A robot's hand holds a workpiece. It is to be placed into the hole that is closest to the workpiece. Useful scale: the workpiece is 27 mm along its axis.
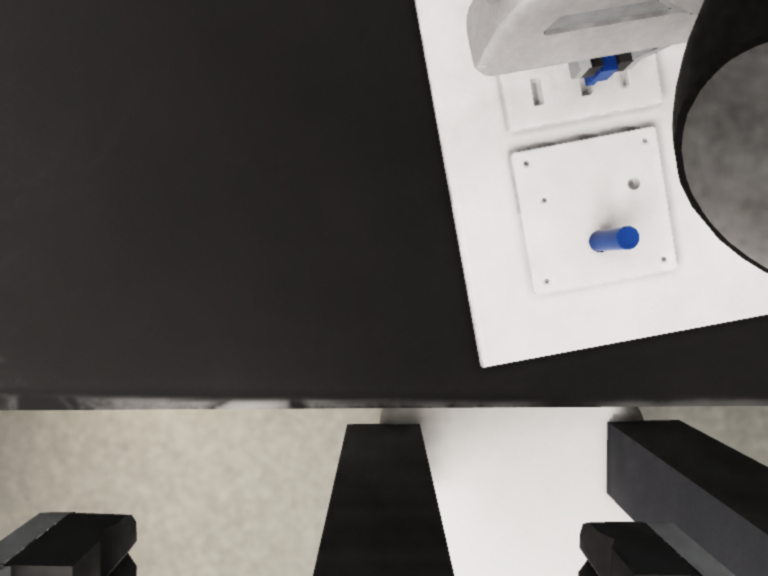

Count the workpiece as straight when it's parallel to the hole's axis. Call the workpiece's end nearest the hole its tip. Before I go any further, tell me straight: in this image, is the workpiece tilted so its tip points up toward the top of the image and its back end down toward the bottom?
No
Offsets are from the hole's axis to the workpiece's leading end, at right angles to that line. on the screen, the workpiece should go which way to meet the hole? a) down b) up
a
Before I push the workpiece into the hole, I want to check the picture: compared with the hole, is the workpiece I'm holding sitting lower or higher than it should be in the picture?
higher
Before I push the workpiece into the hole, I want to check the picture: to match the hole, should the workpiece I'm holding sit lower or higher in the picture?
lower
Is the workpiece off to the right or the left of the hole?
It's off to the left.
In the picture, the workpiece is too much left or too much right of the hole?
Too much left
